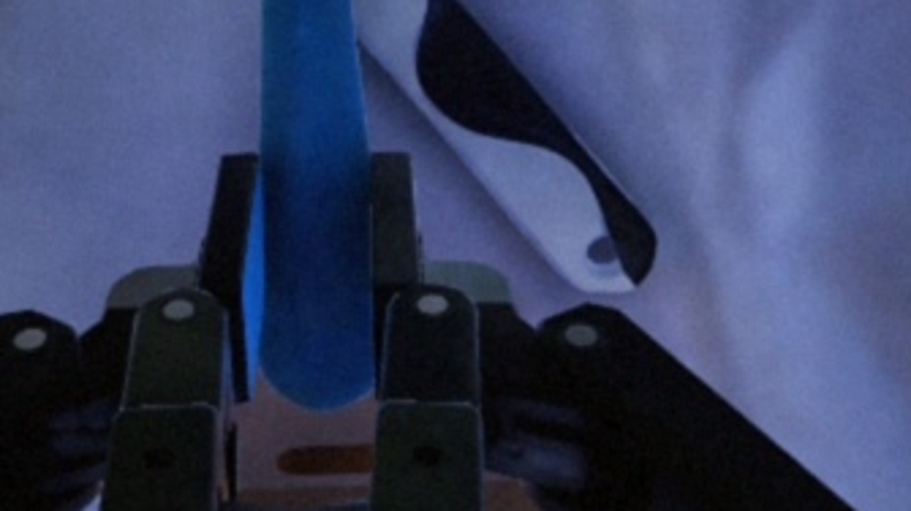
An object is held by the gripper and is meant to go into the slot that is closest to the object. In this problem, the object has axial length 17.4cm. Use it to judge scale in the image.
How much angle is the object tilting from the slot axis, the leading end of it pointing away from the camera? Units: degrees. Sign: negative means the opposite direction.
-2.2
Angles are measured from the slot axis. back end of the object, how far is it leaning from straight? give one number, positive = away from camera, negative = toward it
+2.2°
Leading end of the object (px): [324, 410]
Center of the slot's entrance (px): [345, 459]
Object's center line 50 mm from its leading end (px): [311, 128]
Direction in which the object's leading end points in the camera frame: [0.04, 0.97, 0.24]
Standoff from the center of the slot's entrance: 9 mm
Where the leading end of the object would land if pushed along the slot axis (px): [327, 458]
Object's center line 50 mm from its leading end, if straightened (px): [305, 131]
